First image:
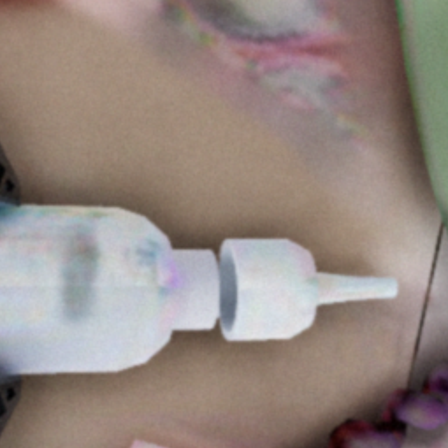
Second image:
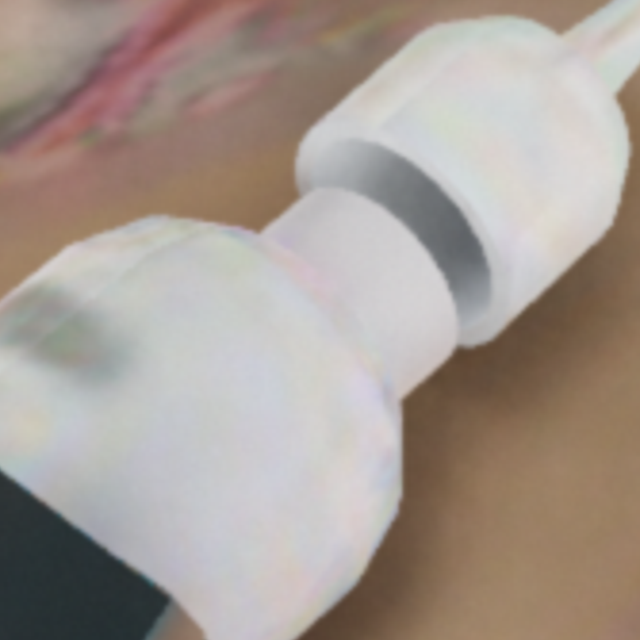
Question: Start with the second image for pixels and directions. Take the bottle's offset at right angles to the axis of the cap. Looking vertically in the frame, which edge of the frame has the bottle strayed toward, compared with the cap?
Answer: The bottom edge
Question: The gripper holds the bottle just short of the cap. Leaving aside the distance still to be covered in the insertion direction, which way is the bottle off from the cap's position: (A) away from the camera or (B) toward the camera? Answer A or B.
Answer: A
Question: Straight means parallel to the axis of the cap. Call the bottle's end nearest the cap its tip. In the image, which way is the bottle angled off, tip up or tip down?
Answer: Tip down
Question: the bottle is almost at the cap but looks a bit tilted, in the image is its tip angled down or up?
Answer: its tip is angled down.
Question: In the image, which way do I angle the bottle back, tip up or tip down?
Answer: Tip up
